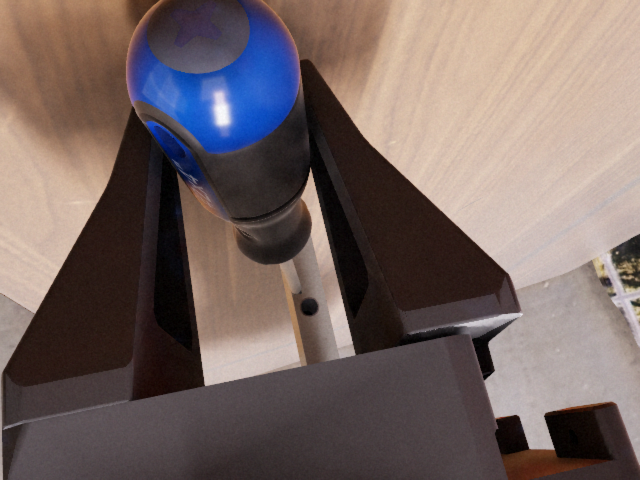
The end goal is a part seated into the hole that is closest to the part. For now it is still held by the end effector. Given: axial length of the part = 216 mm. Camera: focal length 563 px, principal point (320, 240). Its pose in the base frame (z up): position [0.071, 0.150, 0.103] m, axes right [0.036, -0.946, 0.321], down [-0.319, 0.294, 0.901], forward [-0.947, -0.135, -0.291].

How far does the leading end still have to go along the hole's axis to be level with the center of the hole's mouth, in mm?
Unclear from nearly end-on: probably 0 to 14 mm. A side view would settle it.
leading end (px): (297, 292)

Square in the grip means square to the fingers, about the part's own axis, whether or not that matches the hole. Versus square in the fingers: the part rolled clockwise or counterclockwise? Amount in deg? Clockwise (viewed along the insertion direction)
1° counterclockwise

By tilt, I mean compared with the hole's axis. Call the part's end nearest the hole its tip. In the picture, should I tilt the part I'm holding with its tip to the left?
Yes

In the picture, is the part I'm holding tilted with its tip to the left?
No
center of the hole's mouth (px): (309, 306)
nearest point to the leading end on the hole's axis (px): (310, 302)

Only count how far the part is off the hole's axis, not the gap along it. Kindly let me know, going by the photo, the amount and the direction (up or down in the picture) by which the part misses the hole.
Up, 5.5 mm

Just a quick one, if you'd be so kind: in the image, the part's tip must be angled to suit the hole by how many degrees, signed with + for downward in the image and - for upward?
+2°

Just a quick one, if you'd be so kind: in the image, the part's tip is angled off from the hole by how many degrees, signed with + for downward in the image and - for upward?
-2°

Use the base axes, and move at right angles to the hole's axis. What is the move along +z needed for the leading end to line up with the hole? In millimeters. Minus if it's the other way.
7.5
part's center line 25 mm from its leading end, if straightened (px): (299, 280)

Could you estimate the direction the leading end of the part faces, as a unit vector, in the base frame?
[-1.00, -0.08, 0.01]

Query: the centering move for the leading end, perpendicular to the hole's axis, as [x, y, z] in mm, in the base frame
[-0.2, -5.0, 7.5]
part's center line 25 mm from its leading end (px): (293, 281)
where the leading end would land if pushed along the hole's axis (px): (296, 296)

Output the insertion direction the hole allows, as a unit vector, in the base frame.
[-1.00, 0.05, 0.00]

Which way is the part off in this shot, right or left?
It's off to the left.

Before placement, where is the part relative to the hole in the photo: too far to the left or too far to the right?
It's too far to the left.
